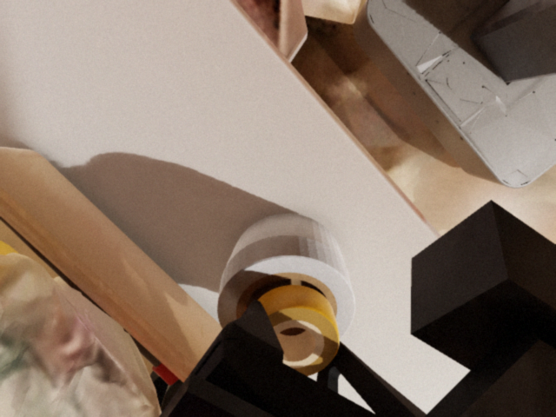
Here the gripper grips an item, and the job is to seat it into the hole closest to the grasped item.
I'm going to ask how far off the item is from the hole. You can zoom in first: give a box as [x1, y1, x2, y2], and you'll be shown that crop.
[200, 230, 370, 400]
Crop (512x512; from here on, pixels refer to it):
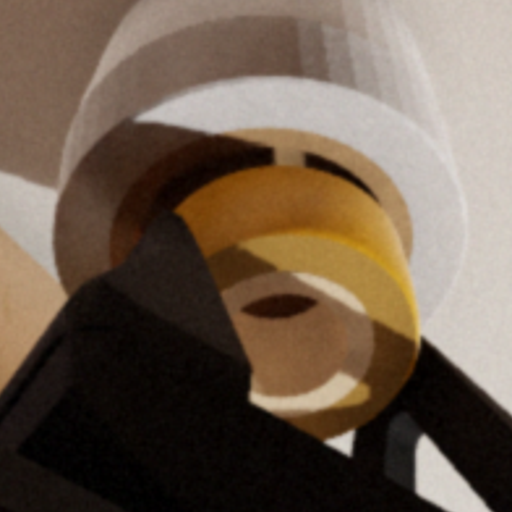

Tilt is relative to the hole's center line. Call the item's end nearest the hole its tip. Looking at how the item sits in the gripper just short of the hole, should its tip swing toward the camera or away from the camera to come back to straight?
Its tip should swing 6.7° toward the camera.

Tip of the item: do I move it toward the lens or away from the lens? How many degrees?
Toward the lens, 6.7°

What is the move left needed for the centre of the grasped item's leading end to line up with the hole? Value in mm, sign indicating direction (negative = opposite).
2.2

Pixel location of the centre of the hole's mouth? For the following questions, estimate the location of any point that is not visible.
[261, 248]

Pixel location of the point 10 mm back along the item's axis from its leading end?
[280, 310]

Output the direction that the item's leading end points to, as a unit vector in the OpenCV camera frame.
[-0.04, -0.39, 0.92]

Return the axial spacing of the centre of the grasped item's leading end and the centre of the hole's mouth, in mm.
5.5

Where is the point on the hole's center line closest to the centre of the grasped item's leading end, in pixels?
[263, 271]

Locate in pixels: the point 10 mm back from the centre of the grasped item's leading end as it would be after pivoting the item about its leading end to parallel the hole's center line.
[279, 315]

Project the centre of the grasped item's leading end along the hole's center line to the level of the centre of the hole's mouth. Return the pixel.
[274, 248]
